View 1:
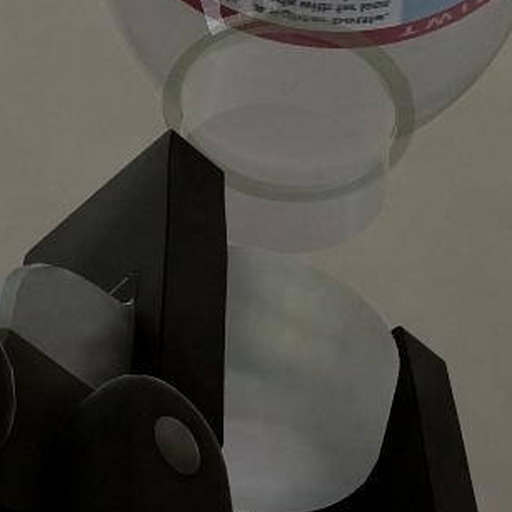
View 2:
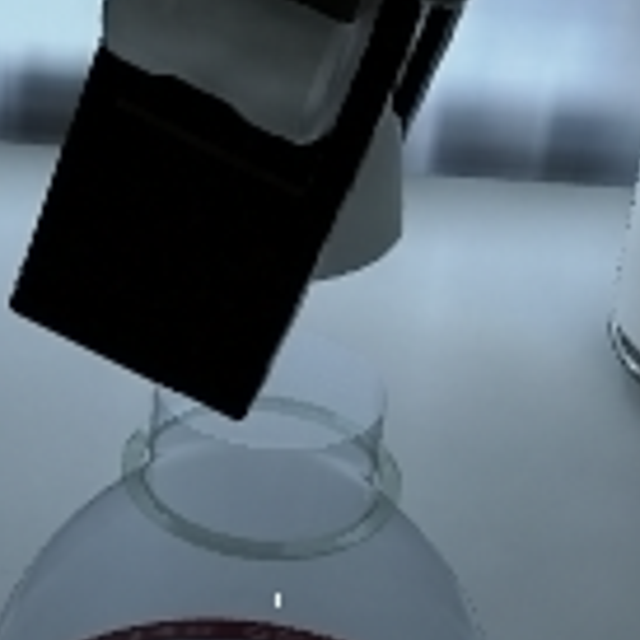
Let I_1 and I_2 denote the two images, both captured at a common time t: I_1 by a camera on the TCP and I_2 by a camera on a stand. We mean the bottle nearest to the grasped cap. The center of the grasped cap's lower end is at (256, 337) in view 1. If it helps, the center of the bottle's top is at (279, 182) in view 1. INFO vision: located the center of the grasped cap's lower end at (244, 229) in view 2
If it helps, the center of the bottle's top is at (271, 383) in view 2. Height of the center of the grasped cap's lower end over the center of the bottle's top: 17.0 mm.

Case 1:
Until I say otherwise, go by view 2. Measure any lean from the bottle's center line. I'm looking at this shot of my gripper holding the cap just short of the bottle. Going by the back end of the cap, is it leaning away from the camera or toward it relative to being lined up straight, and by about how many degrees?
Away from the camera, 5°
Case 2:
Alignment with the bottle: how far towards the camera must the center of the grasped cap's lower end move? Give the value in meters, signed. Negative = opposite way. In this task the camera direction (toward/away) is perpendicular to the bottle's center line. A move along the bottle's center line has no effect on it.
-0.0016
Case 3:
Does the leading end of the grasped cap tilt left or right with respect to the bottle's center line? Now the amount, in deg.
5° right
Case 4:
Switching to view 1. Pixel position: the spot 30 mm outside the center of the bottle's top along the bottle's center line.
(248, 427)
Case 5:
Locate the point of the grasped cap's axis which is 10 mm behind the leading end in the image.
(230, 425)
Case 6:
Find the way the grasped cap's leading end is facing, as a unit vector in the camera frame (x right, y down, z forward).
[0.19, -0.68, 0.71]
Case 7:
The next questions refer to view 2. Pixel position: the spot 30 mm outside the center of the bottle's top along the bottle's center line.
(302, 94)
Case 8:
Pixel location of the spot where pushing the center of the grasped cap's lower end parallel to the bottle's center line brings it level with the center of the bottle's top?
(229, 388)
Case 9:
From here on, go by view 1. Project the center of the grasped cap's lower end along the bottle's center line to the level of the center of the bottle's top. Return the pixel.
(273, 209)
